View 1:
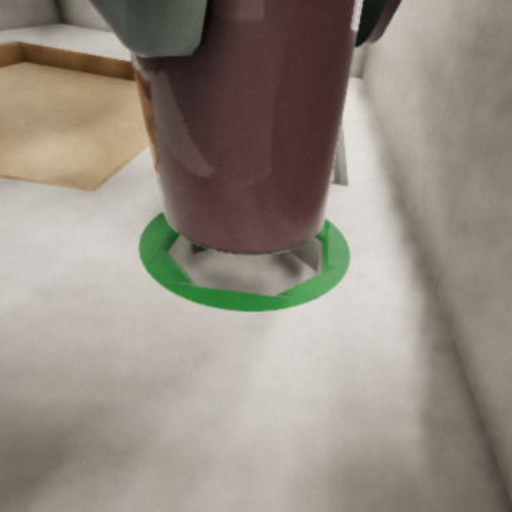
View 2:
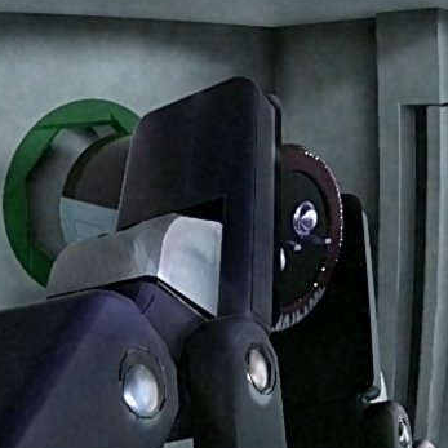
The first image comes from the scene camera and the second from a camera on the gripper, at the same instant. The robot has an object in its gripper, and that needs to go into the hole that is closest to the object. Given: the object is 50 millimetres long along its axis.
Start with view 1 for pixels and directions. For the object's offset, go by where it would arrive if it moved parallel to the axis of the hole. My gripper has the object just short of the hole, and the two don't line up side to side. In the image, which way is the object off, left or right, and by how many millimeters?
Left, 0.7 mm
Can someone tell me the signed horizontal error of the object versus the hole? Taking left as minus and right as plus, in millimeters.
-0.7 mm
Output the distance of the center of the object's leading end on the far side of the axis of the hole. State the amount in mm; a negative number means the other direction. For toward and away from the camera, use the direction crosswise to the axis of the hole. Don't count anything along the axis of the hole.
-1.7
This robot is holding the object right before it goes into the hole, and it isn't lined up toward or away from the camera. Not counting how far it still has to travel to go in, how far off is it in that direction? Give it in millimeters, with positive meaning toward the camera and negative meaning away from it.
+1.7 mm
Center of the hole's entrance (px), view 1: (251, 240)
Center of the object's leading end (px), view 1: (247, 214)
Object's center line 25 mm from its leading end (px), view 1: (246, 52)
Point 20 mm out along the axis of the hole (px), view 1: (251, 139)
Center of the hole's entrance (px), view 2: (93, 199)
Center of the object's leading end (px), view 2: (118, 204)
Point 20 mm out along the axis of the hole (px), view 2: (150, 211)
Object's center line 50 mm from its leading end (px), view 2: (310, 243)
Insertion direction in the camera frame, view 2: [-0.72, -0.01, 0.69]
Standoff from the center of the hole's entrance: 6.9 mm
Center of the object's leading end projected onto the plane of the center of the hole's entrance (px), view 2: (100, 200)
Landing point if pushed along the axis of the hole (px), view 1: (247, 244)
